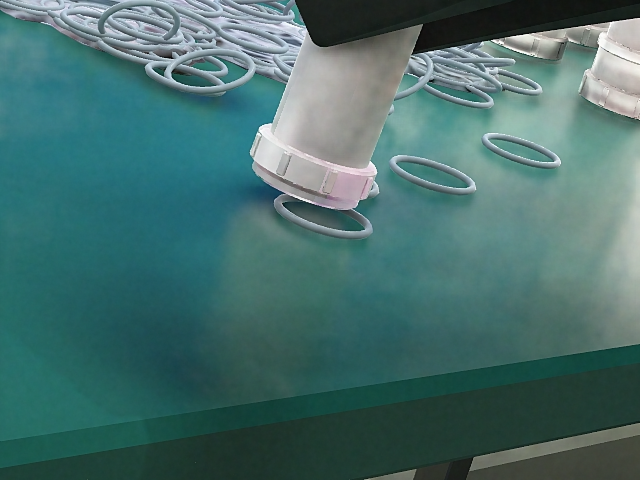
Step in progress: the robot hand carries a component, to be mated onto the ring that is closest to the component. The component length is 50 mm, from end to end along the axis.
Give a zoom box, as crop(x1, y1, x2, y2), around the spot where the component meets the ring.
crop(140, 0, 430, 290)
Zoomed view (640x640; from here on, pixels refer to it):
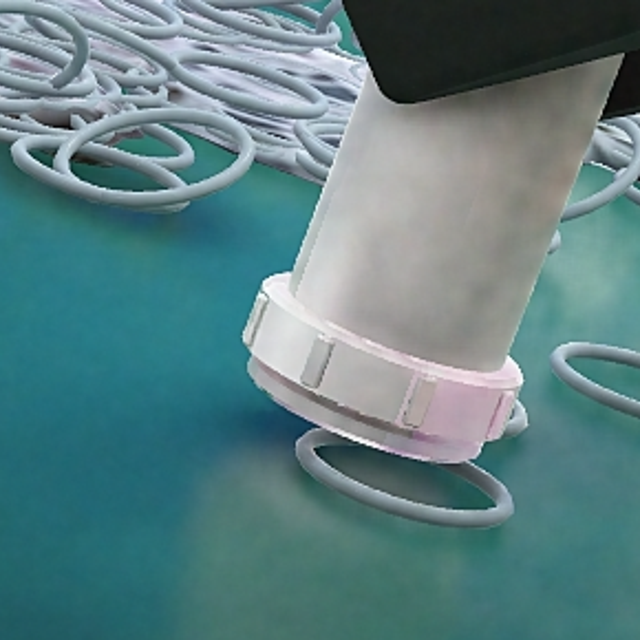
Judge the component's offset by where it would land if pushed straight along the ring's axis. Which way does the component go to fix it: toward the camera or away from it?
Toward the camera, 5 mm.
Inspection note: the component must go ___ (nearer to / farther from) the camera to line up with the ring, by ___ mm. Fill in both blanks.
Nearer to, 5 mm
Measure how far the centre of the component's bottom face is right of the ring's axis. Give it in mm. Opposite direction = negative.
-6
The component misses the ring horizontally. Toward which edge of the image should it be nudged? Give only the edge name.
right
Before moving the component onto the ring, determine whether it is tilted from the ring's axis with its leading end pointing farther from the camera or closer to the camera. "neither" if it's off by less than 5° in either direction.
neither
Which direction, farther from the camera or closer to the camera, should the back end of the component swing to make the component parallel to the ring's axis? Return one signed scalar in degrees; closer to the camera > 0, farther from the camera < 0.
+3
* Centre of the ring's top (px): (407, 469)
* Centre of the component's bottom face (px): (361, 415)
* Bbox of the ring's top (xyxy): [297, 424, 516, 516]
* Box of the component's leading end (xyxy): [245, 365, 476, 466]
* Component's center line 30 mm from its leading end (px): (459, 156)
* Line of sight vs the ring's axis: 73°
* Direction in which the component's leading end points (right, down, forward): [-0.35, 0.91, 0.24]
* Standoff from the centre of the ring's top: 3 mm
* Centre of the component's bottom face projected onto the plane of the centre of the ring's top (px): (354, 438)
